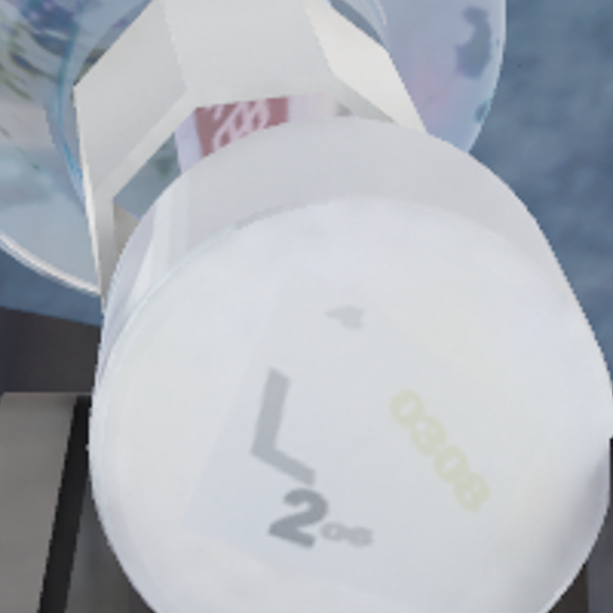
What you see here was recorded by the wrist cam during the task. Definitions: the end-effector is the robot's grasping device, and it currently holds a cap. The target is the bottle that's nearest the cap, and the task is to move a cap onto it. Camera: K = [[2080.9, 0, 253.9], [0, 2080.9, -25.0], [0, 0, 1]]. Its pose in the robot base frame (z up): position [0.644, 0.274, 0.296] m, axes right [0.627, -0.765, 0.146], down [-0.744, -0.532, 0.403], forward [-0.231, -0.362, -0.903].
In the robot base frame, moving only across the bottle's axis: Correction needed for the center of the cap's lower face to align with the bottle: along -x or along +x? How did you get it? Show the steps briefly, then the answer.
Move right ≈ -2.2 mm, along [0.81, -0.58, 0.00]
Move farther from the camera ≈ -4.3 mm, along [-0.58, -0.81, 0.00]
x: -2.2 × 0.81 + -4.3 × -0.58 = 0.7 mm
So: +x
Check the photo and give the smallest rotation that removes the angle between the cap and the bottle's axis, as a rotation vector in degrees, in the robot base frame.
[14, -6, 0]
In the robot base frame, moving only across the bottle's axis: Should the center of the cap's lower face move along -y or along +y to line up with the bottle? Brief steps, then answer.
Move right ≈ -2.2 mm, along [0.81, -0.58, 0.00]
Move farther from the camera ≈ -4.3 mm, along [-0.58, -0.81, 0.00]
y: -2.2 × -0.58 + -4.3 × -0.81 = 4.8 mm
So: +y
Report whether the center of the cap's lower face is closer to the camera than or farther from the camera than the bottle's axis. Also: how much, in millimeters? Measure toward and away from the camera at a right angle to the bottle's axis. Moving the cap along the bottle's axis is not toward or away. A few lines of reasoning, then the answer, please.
Leading end at (334, 334), bottle at (272, 236)
Gap along the axis ≈ 8.2 mm
Pushed straight on, it lands at (315, 273)
Its miss has a component of 48.3 px farther from the camera
Scale that way ≈ 11.31 px/mm
Offset = 48.3 / 11.31 = 4.3 mm
So: 4.3 mm farther
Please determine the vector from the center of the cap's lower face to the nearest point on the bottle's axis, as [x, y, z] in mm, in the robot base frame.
[0.7, 4.8, 0.0]
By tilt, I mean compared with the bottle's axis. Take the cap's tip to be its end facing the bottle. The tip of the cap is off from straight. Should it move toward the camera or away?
toward
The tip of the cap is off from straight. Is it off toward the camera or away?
away
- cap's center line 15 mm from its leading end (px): (348, 418)
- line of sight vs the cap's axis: 21°
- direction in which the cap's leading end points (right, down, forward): [-0.02, -0.19, 0.98]
